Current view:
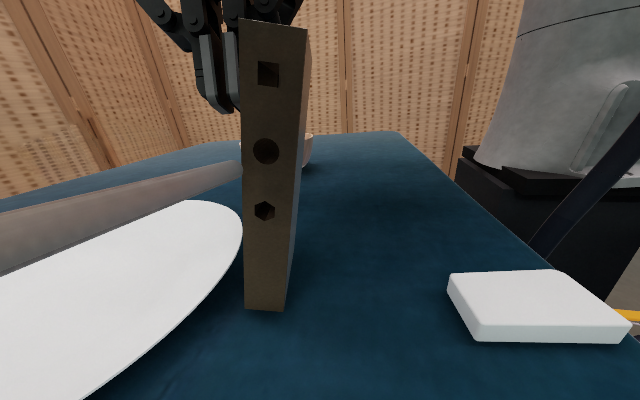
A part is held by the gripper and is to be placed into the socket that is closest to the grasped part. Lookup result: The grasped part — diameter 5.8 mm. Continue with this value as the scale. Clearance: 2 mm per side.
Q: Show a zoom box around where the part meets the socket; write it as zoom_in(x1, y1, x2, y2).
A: zoom_in(150, 70, 310, 230)
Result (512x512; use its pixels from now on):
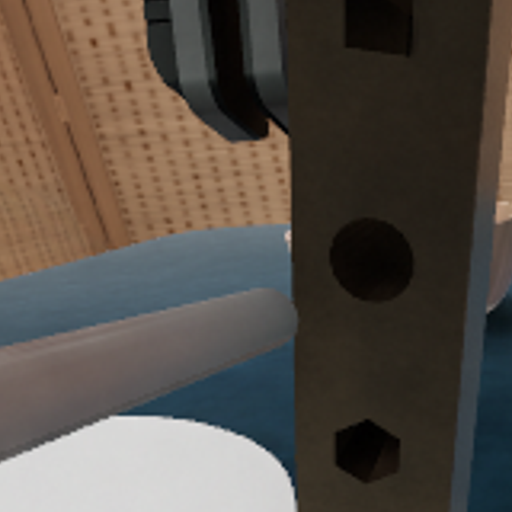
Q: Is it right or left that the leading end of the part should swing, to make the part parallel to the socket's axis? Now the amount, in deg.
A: 4 degrees left
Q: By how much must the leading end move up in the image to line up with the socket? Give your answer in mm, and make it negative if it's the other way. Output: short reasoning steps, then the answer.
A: Leading end at (272,316), socket at (372,261)
Gap along the axis ≈ 14.1 mm
Pushed straight in, it lands at (315,283)
Its miss has a component of 22.0 px down in the image
Scale that way ≈ 8.54 px/mm
Offset = 22.0 / 8.54 = 2.6 mm
=> +2.6
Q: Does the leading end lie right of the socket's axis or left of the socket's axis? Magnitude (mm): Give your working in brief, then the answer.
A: Leading end at (272,316), socket at (372,261)
Gap along the axis ≈ 14.1 mm
Pushed straight in, it lands at (315,283)
Its miss has a component of 59.5 px left
Scale that way ≈ 8.51 px/mm
Offset = 59.5 / 8.51 = 7.0 mm
=> 7.0 mm left
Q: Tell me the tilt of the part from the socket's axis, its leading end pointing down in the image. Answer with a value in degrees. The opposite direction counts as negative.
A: +8
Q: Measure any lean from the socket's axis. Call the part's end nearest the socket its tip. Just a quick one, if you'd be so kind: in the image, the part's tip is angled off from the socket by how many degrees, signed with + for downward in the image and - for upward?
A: +8°
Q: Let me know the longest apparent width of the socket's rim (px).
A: 88
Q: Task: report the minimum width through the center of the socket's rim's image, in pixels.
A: 79
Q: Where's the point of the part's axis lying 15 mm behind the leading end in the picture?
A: (187,343)
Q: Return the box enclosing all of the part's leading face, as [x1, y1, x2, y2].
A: [244, 286, 301, 345]
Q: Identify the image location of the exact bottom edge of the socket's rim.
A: (376,302)
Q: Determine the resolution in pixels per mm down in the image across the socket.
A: 8.6
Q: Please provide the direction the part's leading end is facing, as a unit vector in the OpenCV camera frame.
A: [0.07, -0.28, 0.96]
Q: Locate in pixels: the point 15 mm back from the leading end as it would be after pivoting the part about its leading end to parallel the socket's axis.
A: (206,368)
